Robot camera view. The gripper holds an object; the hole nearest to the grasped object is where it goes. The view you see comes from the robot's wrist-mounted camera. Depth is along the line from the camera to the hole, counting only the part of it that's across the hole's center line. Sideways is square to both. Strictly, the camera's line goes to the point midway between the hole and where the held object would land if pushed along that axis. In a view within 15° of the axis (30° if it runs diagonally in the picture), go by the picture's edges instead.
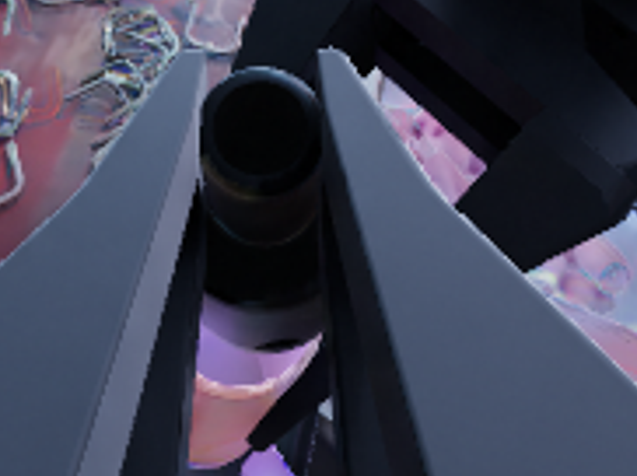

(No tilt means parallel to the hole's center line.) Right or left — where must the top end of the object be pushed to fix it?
It must be pushed to the right.
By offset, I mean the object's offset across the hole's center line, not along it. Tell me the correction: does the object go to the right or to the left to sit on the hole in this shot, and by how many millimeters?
To the left, 1 millimeter
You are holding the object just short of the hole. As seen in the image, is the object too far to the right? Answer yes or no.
Yes
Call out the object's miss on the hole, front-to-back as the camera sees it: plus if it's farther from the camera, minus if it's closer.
-1 mm
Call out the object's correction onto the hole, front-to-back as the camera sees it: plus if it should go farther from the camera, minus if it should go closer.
+1 mm
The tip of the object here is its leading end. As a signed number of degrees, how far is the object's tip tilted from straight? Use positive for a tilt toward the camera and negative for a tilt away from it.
-10°
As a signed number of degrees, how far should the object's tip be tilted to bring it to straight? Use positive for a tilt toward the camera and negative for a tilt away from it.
+10°
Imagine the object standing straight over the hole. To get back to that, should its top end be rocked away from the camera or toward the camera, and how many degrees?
Away from the camera, 10 degrees.
